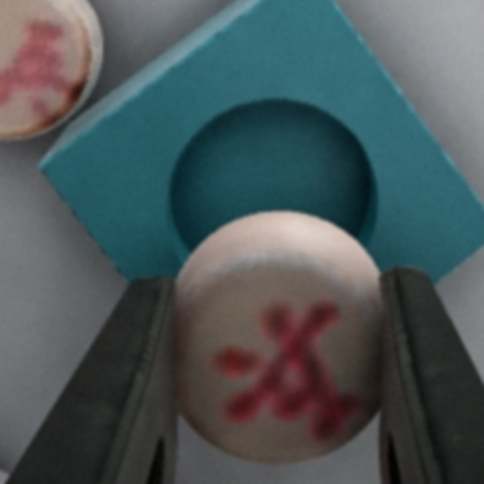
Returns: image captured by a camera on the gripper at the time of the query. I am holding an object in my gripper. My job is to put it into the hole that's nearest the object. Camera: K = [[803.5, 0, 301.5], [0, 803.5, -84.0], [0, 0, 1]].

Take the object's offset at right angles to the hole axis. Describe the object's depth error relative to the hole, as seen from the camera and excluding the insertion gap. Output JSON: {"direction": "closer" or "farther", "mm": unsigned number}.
{"direction": "farther", "mm": 6.6}
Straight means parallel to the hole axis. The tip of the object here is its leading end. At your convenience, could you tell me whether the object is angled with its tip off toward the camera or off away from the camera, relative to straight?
Toward
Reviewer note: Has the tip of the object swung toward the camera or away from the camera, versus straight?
The tip has swung 4.6° toward the camera.
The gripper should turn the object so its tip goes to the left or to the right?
So the tip goes to the left.
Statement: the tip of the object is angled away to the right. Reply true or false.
true
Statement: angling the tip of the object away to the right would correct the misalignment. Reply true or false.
false
